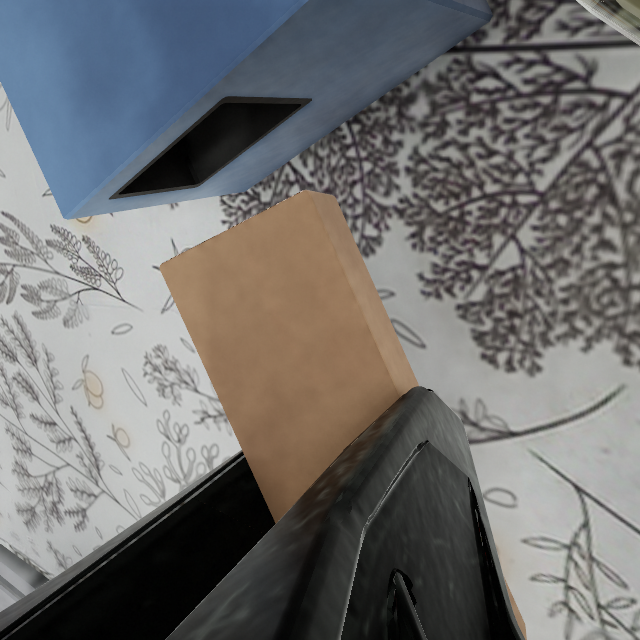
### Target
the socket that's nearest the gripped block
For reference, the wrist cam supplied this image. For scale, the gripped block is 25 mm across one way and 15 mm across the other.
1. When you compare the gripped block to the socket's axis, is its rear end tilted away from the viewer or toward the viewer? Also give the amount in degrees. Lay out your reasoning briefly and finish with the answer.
Leading end at (248, 227)
30 mm back along its center line: (330, 410)
If it were straight, that would be at (331, 410)
The difference has a component of 0.4 px away from the viewer
At about 1.08 px/mm, that's 0.4 / 1.08 = 0.4 mm
Its rear end leans asin(0.4 / 30) = 1° that way, so its leading end points toward the viewer
Answer: Away, 1 degree

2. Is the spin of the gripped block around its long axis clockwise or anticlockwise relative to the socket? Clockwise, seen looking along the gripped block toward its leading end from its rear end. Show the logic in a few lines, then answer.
Across its leading end, its midline runs from (181, 262) to (321, 190)
Matched to the socket, that would run from (198, 258) to (308, 191)
So it's rolled about 21° clockwise
Answer: Clockwise

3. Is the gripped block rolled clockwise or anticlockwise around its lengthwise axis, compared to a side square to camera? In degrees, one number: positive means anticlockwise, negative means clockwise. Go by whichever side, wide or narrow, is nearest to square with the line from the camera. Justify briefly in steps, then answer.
Across its leading end, its midline runs from (181, 262) to (321, 190)
Square to the camera, that would run from (171, 261) to (324, 194)
So it's rolled about 20° anticlockwise
Answer: 20

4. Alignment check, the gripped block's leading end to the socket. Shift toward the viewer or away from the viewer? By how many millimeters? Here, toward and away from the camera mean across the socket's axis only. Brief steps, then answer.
Leading end at (248, 227), socket at (208, 150)
Gap along the axis ≈ 16.8 mm
Pushed straight in, it lands at (201, 124)
Its miss has a component of 26.0 px toward the viewer
Scale that way ≈ 2.09 px/mm
Offset = 26.0 / 2.09 = 12.4 mm
Answer: Away, 12.4 mm

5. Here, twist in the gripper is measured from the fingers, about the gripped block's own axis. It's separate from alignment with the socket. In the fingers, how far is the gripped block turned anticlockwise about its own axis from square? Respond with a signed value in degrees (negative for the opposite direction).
-10
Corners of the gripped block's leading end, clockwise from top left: (156, 265), (307, 187), (334, 193), (202, 259)
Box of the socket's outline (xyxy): [117, 102, 303, 195]
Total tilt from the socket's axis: 1 degree
